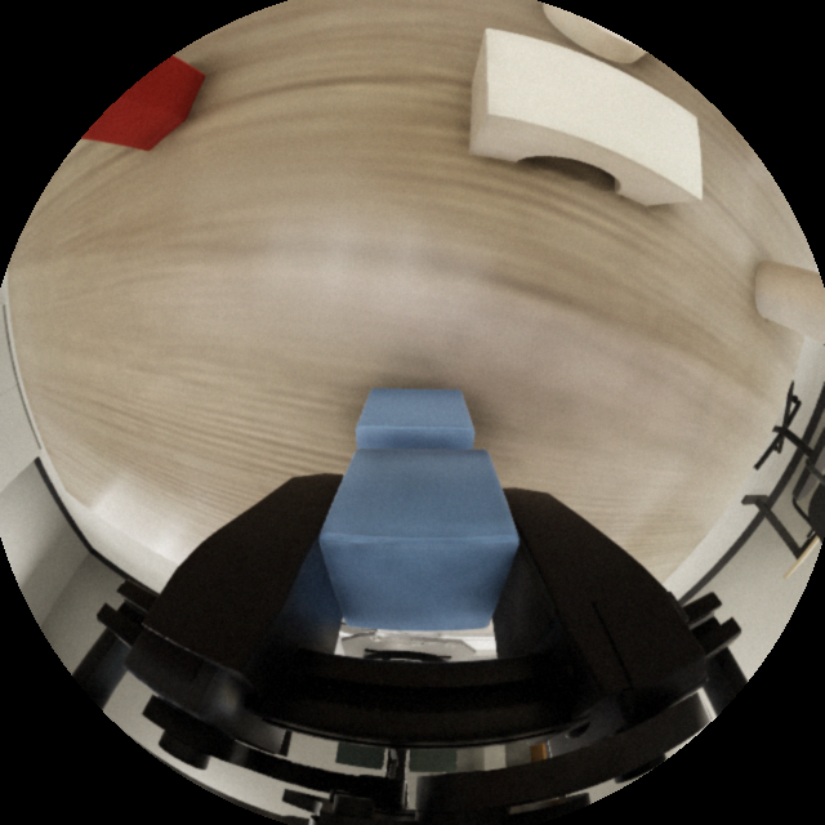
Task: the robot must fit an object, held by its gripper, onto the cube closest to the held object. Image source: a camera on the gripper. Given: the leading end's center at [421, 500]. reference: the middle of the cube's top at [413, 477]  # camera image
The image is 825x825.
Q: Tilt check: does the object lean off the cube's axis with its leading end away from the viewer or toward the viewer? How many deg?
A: 5° away
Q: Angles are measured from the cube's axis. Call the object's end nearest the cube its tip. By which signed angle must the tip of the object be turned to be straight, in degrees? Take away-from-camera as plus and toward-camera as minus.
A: -5°
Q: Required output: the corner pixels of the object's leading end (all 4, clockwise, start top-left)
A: [354, 446], [489, 448], [475, 540], [365, 538]
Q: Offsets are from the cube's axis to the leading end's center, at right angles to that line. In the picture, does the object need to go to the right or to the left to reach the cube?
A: It needs to go to the left.
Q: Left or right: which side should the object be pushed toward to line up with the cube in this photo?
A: left
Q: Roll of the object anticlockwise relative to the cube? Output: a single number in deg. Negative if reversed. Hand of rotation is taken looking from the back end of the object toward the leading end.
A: 1
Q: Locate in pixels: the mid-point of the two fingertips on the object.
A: [420, 515]
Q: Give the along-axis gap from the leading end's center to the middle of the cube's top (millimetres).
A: 9
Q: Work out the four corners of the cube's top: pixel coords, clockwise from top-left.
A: [352, 427], [476, 430], [463, 515], [363, 511]
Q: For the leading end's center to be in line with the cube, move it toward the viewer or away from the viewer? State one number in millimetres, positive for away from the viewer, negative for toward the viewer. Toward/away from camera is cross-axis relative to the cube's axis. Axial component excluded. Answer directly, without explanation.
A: 0
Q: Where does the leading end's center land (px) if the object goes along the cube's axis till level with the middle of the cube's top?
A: [421, 476]
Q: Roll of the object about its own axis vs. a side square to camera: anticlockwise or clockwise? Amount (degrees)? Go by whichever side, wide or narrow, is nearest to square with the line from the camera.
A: 0°
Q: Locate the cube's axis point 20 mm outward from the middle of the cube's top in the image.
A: [410, 536]
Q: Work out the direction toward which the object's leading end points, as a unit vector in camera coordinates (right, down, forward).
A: [0.03, -0.38, 0.93]
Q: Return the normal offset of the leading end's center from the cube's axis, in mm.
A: 2
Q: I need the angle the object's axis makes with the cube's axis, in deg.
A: 5
